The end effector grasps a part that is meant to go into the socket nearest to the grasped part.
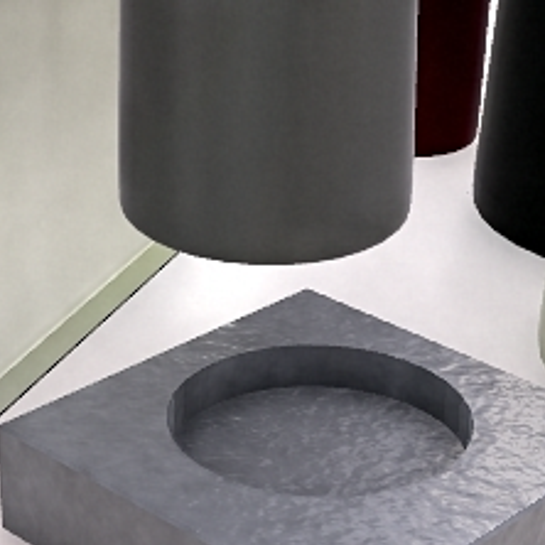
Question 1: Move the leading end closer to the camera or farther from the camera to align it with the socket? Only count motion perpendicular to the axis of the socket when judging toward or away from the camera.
closer

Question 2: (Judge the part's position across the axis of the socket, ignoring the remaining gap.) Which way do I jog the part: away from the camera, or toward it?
toward

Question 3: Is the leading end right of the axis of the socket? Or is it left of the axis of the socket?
left

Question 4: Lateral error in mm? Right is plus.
-13.0 mm

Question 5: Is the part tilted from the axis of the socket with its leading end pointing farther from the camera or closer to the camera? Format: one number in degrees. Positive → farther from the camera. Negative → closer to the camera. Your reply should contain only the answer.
+1
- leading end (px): [265, 207]
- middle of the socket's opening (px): [320, 415]
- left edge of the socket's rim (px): [166, 410]
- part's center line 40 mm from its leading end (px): [268, 22]
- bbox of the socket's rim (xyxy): [166, 344, 473, 497]
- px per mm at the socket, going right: 4.6
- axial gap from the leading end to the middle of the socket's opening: 41.6 mm
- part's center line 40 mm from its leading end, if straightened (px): [269, 21]
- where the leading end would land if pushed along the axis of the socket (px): [262, 379]
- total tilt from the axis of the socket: 1 degree
